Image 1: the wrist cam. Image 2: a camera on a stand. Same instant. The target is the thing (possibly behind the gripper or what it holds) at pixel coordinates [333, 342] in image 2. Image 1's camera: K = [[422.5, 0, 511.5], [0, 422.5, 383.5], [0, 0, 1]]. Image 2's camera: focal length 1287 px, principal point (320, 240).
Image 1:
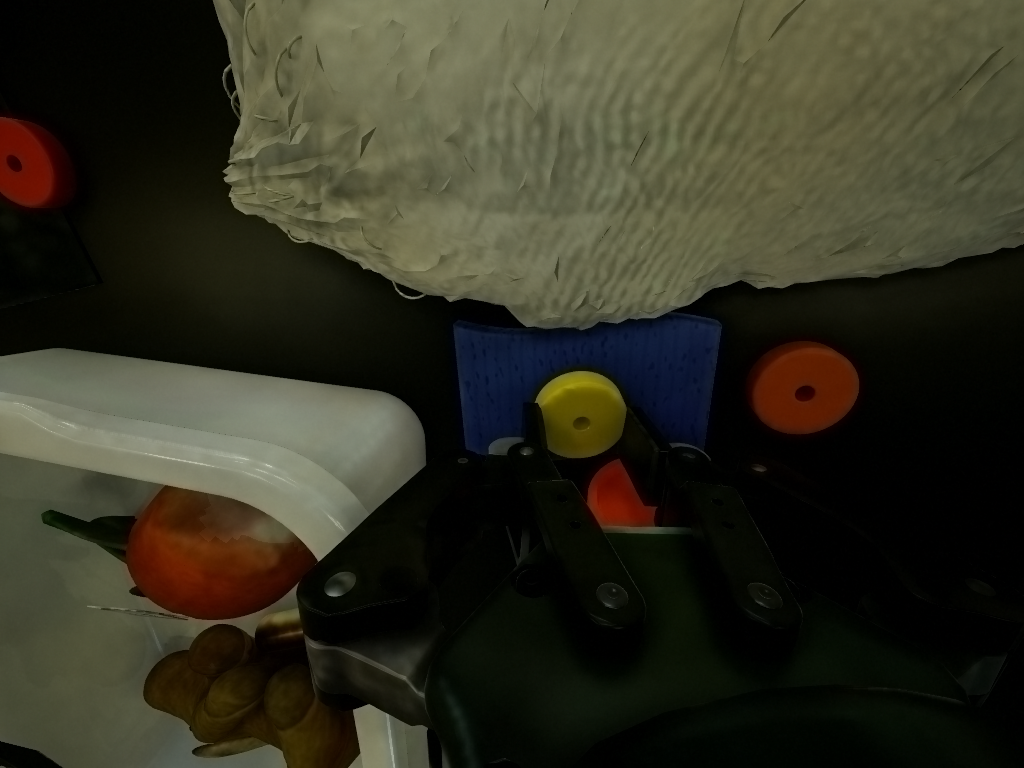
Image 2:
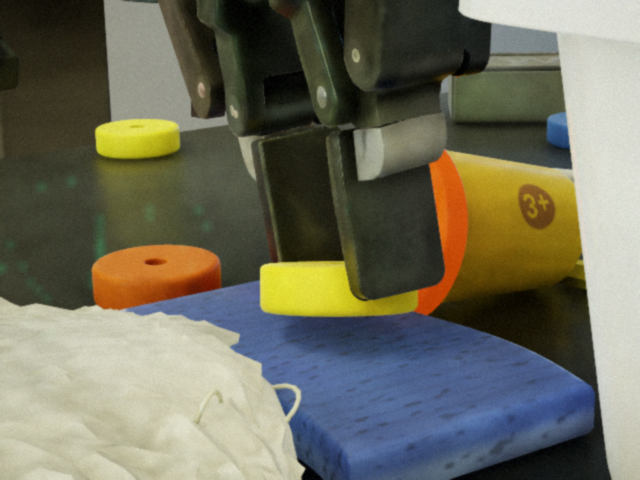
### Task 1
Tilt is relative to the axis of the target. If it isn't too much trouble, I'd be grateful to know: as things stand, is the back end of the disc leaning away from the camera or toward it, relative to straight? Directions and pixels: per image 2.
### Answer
Away

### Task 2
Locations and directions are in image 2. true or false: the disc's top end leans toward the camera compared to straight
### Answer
false

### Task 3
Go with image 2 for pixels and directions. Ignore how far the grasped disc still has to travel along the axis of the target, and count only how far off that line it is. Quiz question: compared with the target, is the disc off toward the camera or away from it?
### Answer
Away from it

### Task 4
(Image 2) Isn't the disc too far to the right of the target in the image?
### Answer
Yes

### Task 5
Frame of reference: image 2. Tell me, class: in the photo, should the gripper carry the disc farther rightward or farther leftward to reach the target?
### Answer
It should carry it farther leftward.
